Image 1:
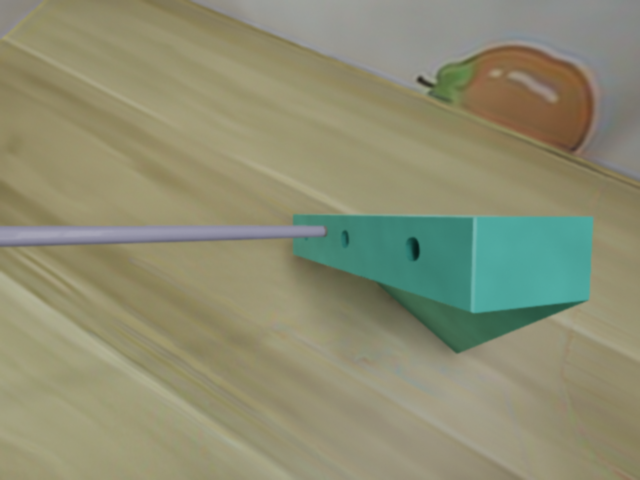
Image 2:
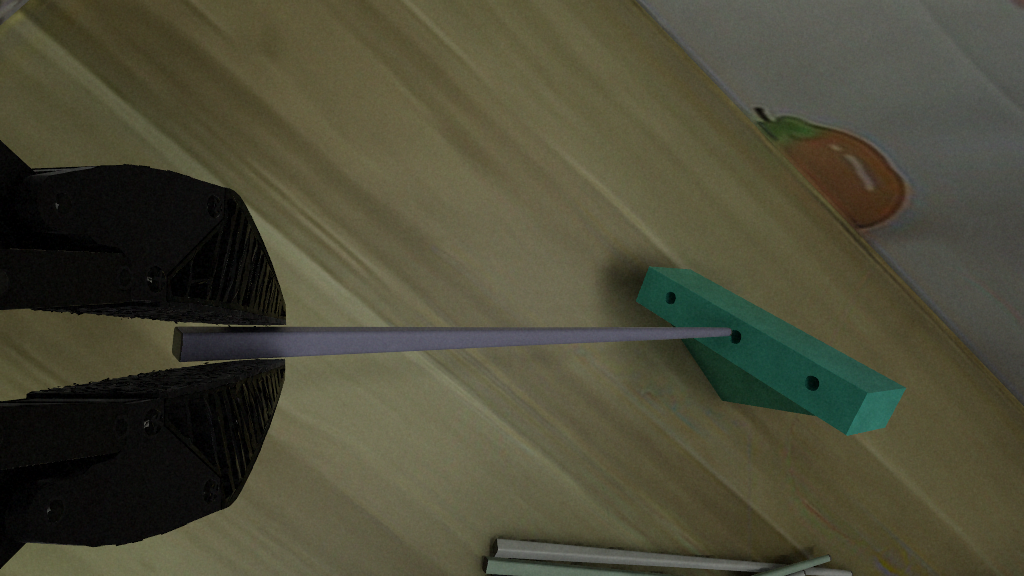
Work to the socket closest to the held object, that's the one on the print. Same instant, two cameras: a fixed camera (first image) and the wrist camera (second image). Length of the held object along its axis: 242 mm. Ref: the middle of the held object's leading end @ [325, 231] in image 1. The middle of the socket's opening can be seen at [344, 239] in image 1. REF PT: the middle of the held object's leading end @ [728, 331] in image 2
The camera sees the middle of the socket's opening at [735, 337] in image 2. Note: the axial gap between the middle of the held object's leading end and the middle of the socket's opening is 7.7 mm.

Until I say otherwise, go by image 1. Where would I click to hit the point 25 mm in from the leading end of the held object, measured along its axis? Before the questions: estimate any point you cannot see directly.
[256, 232]
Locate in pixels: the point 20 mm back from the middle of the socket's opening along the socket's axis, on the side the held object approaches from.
[292, 240]
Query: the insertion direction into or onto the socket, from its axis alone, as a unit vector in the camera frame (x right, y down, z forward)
[0.93, -0.02, 0.36]
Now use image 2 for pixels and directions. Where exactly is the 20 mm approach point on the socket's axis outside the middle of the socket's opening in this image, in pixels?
[710, 337]
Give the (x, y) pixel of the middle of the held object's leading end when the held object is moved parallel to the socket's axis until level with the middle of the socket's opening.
[738, 331]
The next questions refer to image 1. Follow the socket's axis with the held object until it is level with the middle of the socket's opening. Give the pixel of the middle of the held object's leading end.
[345, 230]
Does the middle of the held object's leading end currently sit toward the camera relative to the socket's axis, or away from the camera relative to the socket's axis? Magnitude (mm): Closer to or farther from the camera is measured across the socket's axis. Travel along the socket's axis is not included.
Toward, 0.5 mm
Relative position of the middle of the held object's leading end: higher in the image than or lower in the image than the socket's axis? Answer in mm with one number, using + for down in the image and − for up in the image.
-3.0
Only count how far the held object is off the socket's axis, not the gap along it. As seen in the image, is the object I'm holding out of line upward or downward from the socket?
upward
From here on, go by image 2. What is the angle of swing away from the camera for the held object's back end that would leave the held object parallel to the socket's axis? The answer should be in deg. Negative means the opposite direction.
0.3
